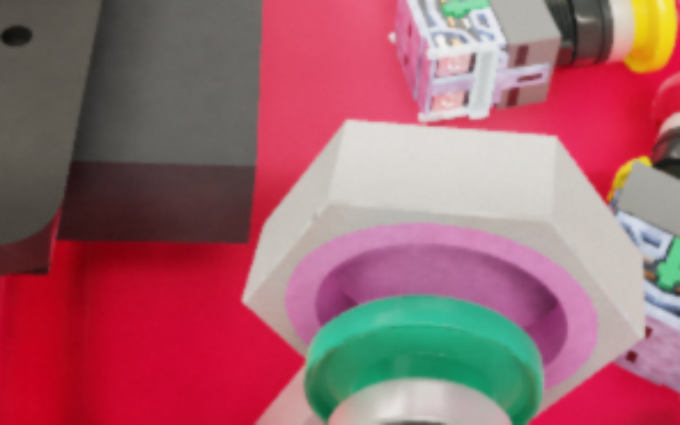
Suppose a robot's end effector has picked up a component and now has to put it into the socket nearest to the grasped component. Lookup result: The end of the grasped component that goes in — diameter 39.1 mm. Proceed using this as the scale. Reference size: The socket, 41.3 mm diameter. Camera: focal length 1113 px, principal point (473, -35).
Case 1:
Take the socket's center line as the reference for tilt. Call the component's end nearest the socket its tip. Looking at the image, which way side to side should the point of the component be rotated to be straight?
Right
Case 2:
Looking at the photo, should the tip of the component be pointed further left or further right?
It should be pointed further right.
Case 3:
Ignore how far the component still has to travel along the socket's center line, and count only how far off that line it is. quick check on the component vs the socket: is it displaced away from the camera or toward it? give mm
away from the camera, 8.0 mm
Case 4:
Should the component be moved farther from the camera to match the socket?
No
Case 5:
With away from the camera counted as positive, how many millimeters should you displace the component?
-8.0 mm
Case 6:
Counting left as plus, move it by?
-1.8 mm
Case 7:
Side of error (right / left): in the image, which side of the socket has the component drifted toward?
Left
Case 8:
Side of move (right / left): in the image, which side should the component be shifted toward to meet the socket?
Right
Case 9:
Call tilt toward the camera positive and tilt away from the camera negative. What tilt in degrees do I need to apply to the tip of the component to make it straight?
+2°
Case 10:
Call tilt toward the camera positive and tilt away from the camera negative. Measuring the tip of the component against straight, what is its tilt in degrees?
-2°
